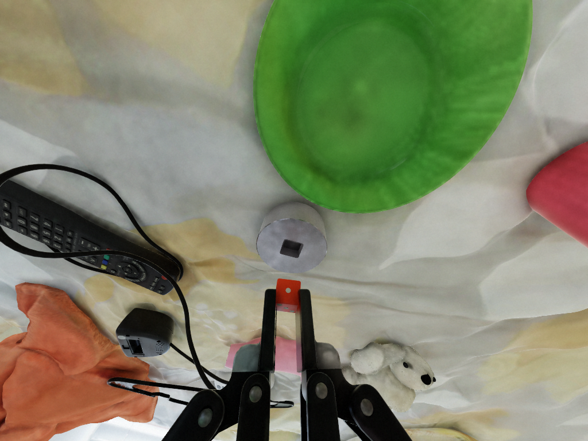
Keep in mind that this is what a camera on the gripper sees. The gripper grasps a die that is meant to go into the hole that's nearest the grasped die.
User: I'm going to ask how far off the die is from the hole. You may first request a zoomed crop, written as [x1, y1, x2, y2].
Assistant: [240, 210, 340, 310]
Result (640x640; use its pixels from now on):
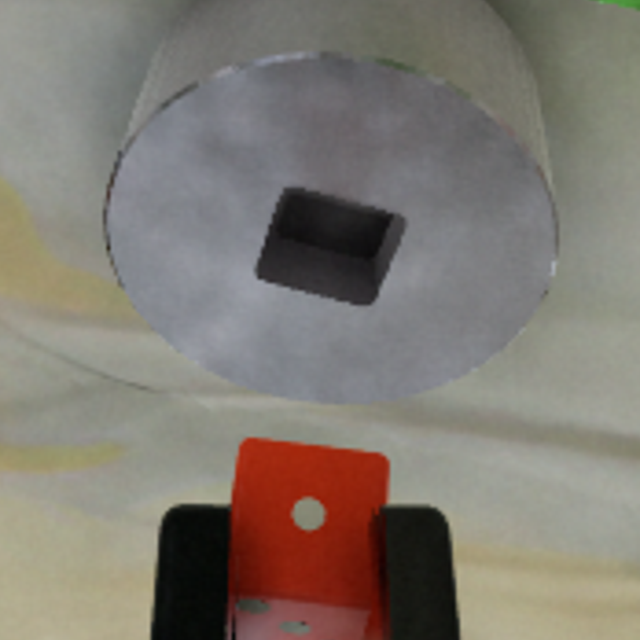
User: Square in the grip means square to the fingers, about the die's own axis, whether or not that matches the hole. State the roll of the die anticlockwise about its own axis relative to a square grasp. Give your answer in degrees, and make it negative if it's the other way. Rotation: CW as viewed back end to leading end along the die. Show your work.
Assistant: Across its leading end, its midline runs from (238, 465) to (383, 483)
Square in the fingers, that would run from (238, 465) to (383, 483)
So it's rolled about 0°
So: 0
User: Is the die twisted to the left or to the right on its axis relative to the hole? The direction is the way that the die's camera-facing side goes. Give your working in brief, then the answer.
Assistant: Across its leading end, its midline runs from (238, 465) to (383, 483)
Matched to the hole, that would run from (239, 459) to (380, 488)
So it's rolled about 10° to the left
So: Left
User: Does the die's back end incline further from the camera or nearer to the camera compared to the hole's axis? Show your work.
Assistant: Leading end at (310, 474)
10 mm back along its center line: (300, 570)
If it were straight, that would be at (302, 558)
The difference has a component of 13.9 px further from the camera
At about 6.33 px/mm, that's 13.9 / 6.33 = 2.2 mm
Its back end leans asin(2.2 / 10) = 13° that way, so its leading end points nearer to the camera
So: Further
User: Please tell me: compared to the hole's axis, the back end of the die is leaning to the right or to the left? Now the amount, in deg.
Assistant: Left, 1 degree
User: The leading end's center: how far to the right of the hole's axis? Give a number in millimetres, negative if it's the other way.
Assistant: +0.3
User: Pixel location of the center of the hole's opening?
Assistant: (329, 248)
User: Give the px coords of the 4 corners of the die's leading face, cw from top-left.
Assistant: (240, 430), (392, 448), (375, 515), (235, 498)
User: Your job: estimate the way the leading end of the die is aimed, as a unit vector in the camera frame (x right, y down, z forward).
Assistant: [0.08, -0.70, 0.71]
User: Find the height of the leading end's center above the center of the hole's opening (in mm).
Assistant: 33.4 mm
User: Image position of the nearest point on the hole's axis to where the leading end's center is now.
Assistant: (308, 460)
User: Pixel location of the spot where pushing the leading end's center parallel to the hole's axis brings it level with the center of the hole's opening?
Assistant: (330, 261)
